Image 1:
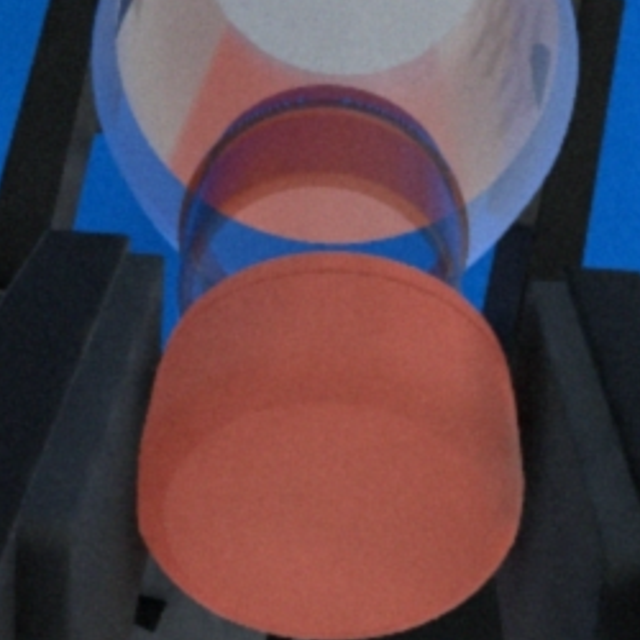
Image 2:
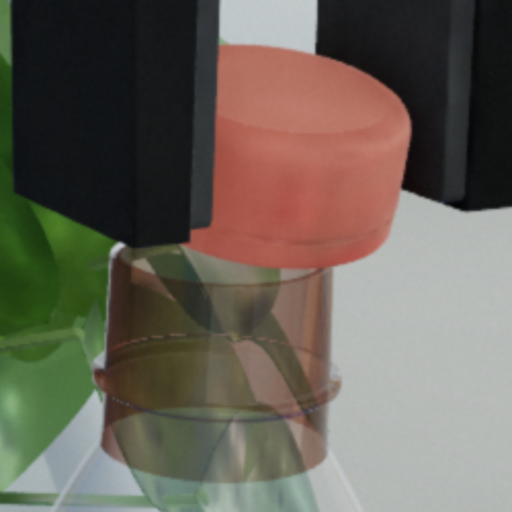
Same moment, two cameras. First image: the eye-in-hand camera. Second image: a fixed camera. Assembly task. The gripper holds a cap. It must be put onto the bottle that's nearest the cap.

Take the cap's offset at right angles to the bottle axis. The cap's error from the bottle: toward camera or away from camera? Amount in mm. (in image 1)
Away from camera, 4.5 mm.

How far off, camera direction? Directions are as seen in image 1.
4.5 mm too far from the camera.

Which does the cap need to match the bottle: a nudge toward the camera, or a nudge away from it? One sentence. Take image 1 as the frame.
It needs a nudge toward the camera.

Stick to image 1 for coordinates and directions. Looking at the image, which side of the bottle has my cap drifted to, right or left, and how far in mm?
Right, 1.7 mm

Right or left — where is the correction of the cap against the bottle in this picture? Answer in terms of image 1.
Left

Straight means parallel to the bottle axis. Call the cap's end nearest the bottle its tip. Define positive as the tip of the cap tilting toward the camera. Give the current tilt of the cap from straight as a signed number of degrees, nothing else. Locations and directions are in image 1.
11

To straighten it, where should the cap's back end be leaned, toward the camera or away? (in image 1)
It should be leaned toward the camera.
